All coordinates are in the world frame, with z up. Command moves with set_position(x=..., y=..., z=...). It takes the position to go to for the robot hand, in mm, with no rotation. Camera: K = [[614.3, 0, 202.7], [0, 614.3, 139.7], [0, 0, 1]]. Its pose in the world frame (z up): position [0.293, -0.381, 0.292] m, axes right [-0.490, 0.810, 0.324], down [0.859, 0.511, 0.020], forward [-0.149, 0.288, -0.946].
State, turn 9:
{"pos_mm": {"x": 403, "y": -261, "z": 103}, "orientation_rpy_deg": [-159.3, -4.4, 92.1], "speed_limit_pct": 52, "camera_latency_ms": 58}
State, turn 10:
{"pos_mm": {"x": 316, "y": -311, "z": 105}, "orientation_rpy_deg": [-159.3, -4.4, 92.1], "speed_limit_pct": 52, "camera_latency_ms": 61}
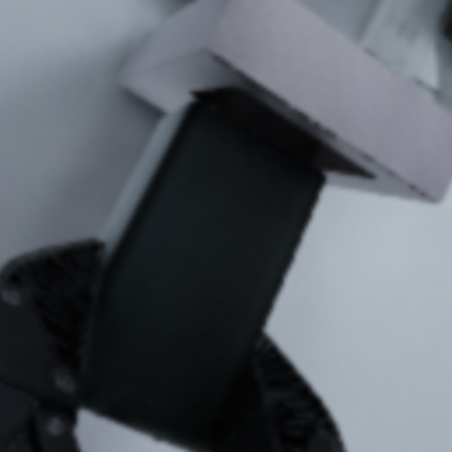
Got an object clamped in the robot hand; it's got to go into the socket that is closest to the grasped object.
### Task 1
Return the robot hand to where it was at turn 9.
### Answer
set_position(x=403, y=-261, z=103)
